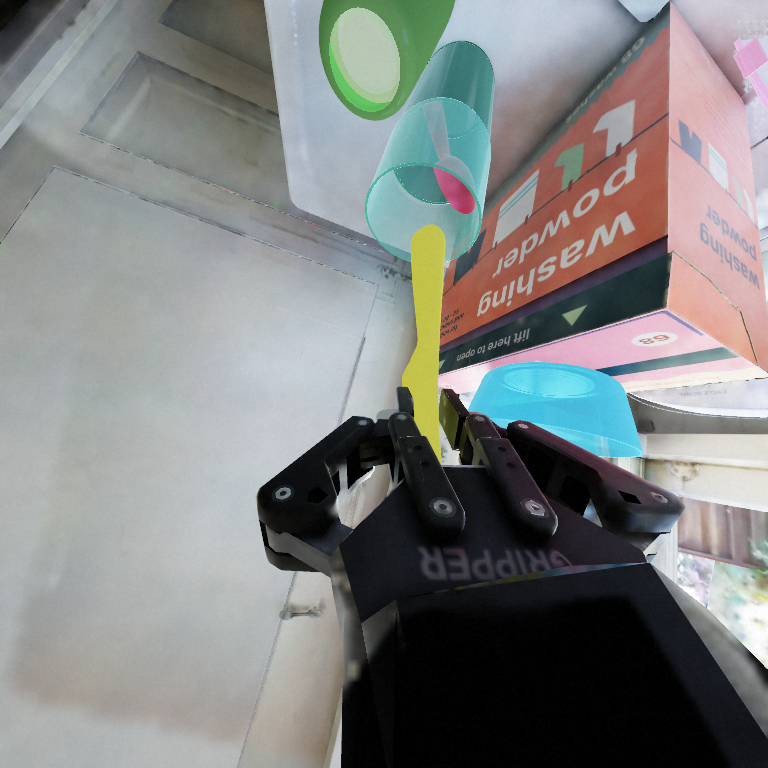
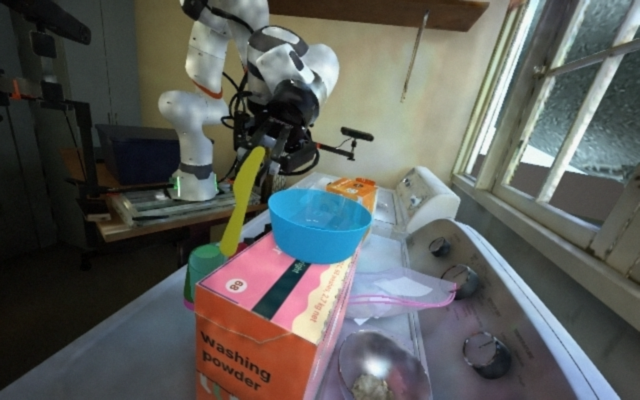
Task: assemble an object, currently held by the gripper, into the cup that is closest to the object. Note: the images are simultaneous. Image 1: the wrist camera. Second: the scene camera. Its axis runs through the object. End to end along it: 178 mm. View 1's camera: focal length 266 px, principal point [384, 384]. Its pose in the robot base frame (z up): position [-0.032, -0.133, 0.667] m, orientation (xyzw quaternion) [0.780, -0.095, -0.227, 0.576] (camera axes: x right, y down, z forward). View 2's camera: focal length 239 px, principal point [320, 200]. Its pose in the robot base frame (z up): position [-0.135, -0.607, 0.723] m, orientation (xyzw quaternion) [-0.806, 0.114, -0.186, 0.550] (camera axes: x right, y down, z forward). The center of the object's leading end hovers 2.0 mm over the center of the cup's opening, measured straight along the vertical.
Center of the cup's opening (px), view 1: [420, 223]
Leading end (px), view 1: [430, 225]
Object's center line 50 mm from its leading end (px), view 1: [428, 287]
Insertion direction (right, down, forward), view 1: [0.25, -0.94, 0.23]
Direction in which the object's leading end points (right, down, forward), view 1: [0.05, -0.98, 0.17]
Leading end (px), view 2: [226, 256]
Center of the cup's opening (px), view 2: [221, 257]
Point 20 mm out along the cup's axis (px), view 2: [222, 245]
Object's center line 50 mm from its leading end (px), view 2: [234, 229]
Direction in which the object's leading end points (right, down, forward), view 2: [-0.36, 0.85, 0.38]
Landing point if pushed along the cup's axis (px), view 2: [226, 257]
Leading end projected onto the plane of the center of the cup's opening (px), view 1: [430, 222]

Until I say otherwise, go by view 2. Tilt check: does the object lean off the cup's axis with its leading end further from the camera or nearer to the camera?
Further

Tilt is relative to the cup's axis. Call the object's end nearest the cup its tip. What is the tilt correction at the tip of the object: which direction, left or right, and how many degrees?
Right, 9°

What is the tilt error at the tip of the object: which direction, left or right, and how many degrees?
Left, 9°

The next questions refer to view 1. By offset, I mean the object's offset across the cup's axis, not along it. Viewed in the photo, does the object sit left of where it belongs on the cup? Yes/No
No

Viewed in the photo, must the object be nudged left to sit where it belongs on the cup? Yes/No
Yes

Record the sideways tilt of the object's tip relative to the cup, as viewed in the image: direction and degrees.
Left, 11°
